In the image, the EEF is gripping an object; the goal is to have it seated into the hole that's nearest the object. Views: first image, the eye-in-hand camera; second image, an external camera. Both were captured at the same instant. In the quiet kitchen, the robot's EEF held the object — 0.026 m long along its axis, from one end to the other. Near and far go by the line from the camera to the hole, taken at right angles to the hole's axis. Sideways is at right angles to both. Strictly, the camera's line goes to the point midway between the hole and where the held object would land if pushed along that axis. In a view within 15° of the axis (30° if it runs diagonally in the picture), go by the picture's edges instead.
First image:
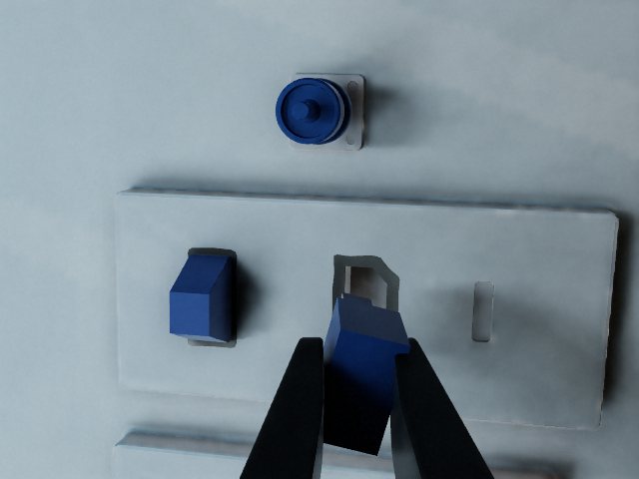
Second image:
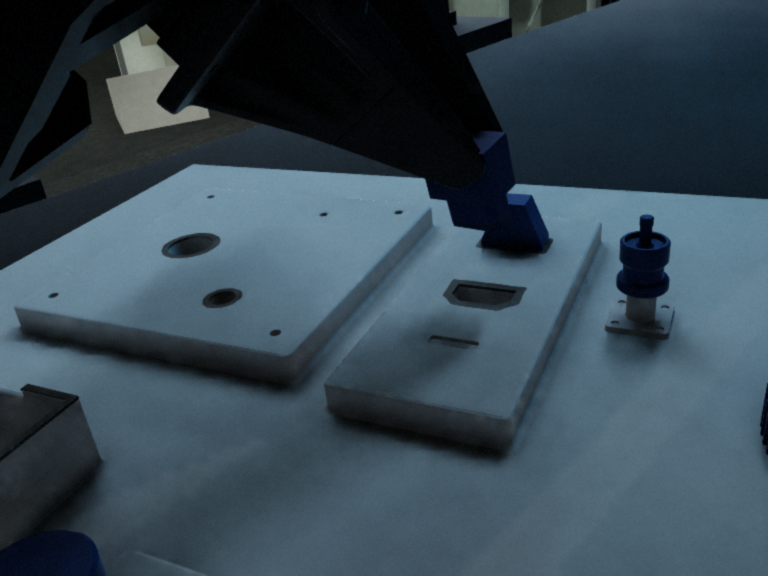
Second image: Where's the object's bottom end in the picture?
[479, 221]
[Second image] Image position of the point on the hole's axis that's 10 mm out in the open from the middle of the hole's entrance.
[481, 265]
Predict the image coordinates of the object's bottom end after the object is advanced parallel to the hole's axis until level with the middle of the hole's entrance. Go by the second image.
[482, 294]
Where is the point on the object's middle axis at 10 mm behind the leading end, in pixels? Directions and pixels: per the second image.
[473, 191]
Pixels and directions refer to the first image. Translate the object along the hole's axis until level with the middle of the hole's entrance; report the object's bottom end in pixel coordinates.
[364, 305]
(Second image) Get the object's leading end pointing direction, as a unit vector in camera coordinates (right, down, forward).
[0.25, 0.79, 0.56]
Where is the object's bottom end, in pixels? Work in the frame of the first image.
[351, 334]
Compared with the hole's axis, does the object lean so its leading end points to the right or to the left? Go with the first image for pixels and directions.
Left
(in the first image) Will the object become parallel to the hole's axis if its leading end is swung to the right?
Yes
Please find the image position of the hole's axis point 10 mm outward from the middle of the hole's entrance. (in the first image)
[359, 316]
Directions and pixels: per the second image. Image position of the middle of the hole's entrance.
[482, 294]
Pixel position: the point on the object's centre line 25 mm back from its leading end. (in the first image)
[356, 390]
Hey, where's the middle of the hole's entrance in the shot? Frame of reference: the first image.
[364, 305]
